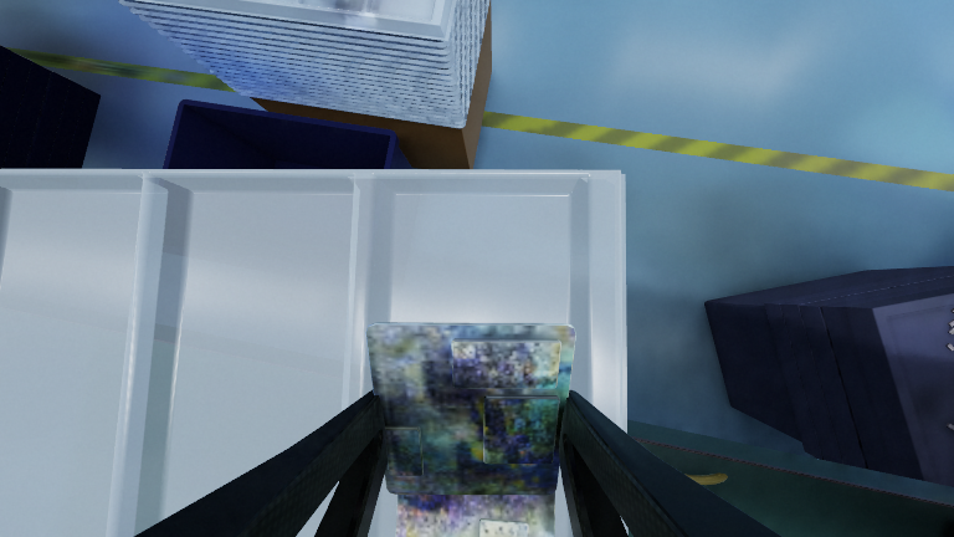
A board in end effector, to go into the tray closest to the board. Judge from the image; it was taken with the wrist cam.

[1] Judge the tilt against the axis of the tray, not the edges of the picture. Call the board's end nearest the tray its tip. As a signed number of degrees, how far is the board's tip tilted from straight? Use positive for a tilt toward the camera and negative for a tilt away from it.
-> +22°

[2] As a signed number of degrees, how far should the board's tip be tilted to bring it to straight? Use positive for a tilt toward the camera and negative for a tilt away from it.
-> -22°

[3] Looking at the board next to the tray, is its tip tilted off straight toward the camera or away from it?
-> Its tip is tilted off toward the camera.

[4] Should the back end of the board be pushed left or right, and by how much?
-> Left, 7°

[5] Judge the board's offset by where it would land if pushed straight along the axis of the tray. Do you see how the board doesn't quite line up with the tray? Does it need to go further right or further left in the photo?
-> It needs to go further left.

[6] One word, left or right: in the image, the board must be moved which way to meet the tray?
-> left
